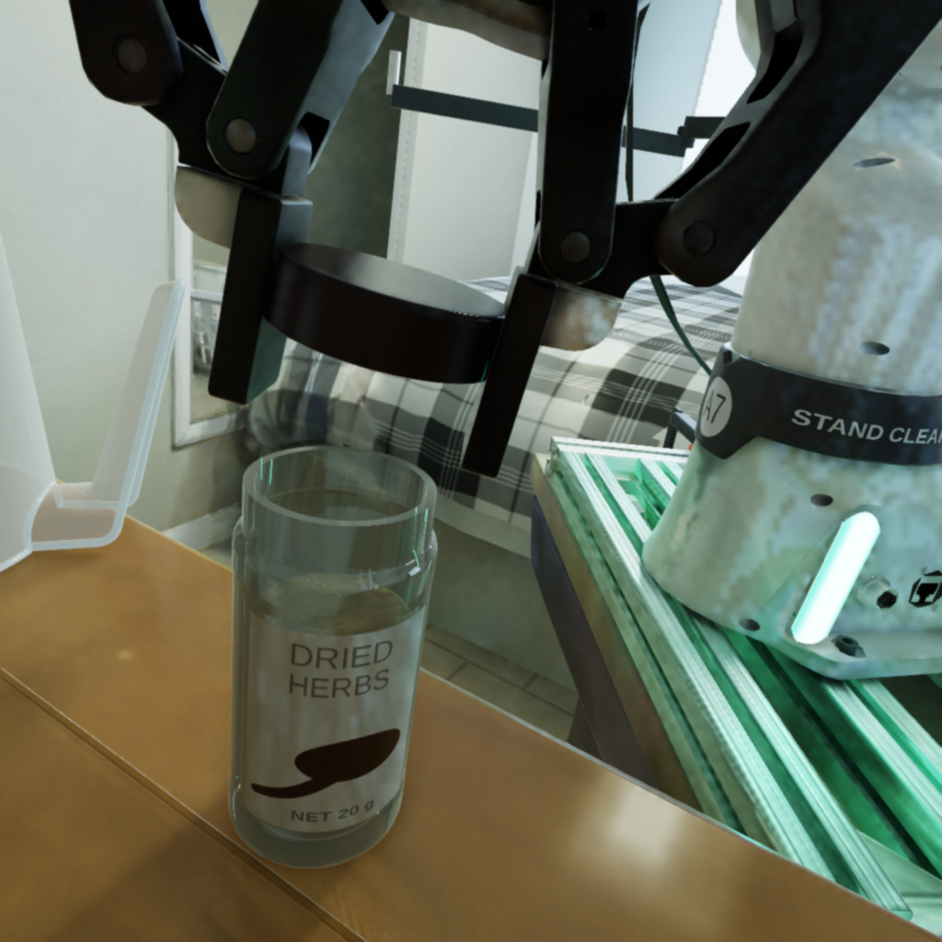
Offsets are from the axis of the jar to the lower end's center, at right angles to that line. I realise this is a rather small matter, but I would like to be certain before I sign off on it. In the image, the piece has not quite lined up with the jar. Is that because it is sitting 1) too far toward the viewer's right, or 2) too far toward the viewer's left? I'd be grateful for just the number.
1
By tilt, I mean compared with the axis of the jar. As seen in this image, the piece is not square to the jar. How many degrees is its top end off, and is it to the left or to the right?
8 degrees, to the right
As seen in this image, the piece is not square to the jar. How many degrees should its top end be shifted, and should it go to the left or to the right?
8 degrees, to the left
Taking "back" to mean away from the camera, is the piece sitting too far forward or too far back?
too far back
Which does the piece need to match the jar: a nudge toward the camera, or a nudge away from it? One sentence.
It needs a nudge toward the camera.
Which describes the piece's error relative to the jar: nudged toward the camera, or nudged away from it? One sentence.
It's nudged away from the camera.
